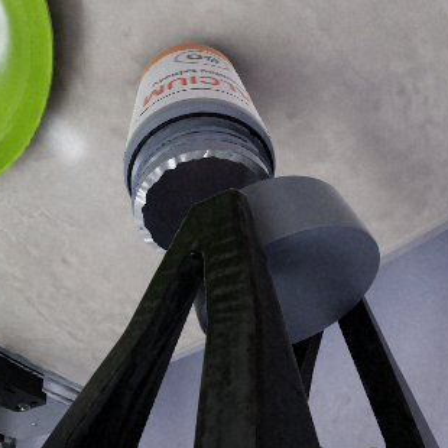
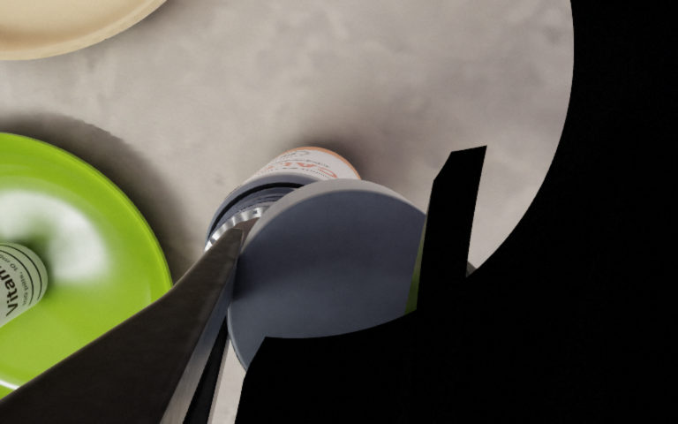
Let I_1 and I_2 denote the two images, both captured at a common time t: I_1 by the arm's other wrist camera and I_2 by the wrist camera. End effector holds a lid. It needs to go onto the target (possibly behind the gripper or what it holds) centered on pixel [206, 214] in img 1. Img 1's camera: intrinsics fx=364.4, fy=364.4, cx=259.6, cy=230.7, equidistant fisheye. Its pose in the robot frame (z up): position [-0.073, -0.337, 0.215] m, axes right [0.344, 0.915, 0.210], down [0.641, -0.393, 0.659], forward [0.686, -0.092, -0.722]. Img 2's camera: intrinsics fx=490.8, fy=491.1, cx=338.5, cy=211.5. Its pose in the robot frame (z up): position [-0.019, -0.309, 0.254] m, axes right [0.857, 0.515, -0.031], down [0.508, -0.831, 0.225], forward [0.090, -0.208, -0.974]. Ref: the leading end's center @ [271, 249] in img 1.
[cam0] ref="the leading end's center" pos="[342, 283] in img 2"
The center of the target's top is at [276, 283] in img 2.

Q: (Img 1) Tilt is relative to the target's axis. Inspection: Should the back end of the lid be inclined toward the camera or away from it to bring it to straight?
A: The back end should be inclined 3° toward the camera.

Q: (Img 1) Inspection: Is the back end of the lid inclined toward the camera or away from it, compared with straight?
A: The back end is inclined 3° away from the camera.

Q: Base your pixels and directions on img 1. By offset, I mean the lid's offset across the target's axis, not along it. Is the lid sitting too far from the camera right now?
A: Yes

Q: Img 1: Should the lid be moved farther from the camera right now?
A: No

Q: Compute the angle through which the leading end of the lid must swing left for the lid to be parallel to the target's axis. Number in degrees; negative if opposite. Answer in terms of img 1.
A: -7

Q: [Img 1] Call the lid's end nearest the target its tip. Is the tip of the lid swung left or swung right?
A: It's swung left.
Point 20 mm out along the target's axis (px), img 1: [215, 266]
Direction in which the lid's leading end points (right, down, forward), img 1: [-0.33, -0.66, 0.68]
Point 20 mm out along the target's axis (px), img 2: [262, 317]
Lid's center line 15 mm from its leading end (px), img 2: [349, 306]
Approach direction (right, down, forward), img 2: [0.03, -0.22, 0.97]
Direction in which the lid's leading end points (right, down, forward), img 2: [-0.09, -0.17, 0.98]
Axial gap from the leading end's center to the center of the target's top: 10.4 mm
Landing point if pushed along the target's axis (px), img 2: [343, 268]
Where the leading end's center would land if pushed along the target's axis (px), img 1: [262, 225]

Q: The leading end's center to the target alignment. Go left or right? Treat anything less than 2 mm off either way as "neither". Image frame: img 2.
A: Left
